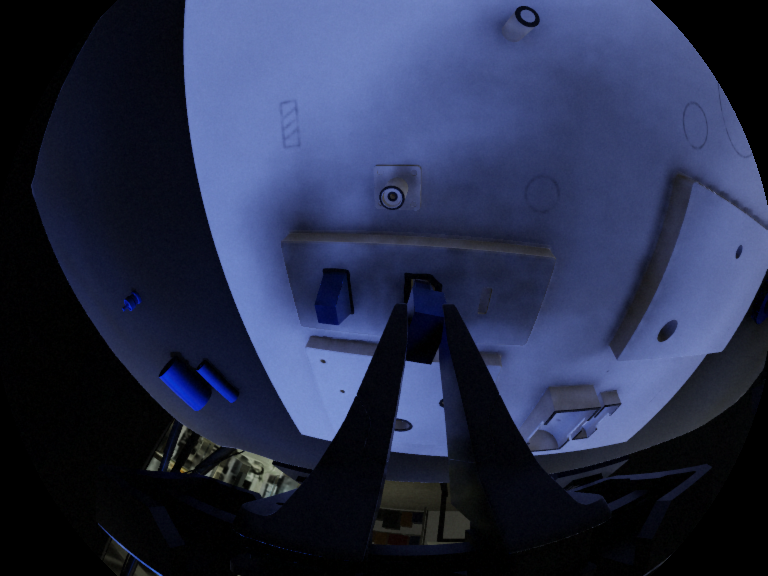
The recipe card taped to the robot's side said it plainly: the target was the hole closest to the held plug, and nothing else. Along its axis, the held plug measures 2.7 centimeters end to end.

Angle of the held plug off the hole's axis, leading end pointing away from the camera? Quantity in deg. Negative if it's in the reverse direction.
5
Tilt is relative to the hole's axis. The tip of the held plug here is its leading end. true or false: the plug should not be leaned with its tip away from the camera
true
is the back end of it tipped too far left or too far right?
right
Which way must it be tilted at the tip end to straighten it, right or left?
right
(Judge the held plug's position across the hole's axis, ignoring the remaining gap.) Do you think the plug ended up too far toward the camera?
Yes
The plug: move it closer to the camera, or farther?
Farther
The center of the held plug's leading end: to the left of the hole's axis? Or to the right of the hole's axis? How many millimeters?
1 mm left
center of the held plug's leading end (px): (419, 298)
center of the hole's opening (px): (421, 298)
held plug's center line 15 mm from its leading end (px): (421, 319)
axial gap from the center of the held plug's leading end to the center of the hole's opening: 3 mm
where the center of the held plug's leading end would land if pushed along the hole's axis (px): (419, 295)
